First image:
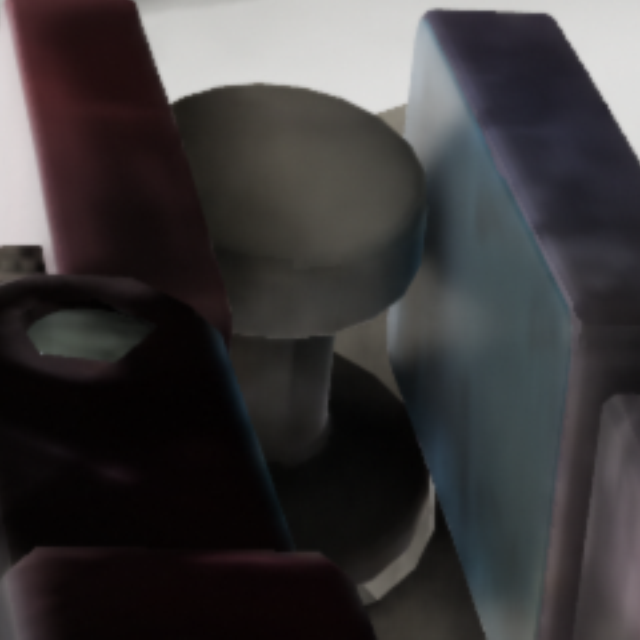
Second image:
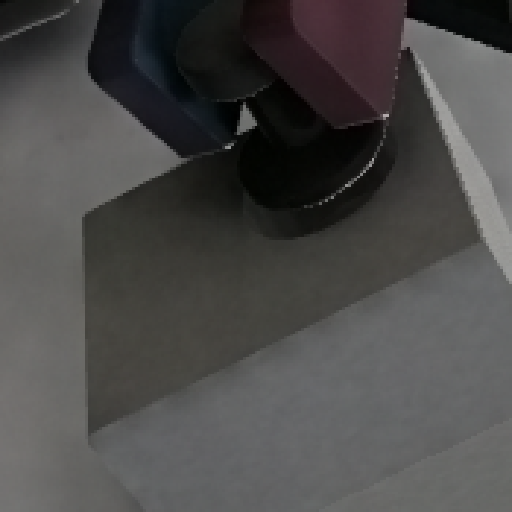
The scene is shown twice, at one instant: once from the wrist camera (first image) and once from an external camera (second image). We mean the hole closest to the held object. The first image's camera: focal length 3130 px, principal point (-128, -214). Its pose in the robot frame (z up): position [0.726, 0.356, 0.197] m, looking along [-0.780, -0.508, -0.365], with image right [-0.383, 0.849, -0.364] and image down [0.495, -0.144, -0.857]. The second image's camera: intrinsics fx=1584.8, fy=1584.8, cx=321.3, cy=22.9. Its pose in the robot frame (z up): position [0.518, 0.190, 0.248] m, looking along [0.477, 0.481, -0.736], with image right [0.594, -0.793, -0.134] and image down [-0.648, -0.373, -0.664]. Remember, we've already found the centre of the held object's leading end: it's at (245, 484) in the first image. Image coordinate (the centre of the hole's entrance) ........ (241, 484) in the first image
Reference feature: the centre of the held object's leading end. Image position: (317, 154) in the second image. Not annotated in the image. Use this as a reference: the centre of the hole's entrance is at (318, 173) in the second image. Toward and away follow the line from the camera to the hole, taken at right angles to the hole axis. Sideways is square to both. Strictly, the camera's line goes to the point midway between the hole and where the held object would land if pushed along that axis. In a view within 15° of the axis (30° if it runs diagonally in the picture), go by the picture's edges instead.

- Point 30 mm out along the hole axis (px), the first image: (283, 50)
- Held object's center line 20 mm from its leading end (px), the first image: (273, 197)
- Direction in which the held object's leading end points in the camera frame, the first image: [-0.01, 0.86, 0.50]
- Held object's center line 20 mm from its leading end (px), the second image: (239, 37)
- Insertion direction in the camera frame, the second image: [0.45, 0.74, 0.50]
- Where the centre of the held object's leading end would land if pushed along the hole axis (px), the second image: (323, 163)
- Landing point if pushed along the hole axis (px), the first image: (243, 506)
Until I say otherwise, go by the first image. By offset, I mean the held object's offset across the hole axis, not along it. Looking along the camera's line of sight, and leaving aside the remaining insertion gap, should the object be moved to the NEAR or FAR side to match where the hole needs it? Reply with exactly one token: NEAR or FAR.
FAR
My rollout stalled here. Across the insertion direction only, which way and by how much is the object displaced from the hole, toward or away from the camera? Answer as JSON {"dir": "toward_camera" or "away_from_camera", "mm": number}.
{"dir": "toward_camera", "mm": 2}
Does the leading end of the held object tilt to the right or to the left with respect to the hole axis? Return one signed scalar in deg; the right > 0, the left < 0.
0.1
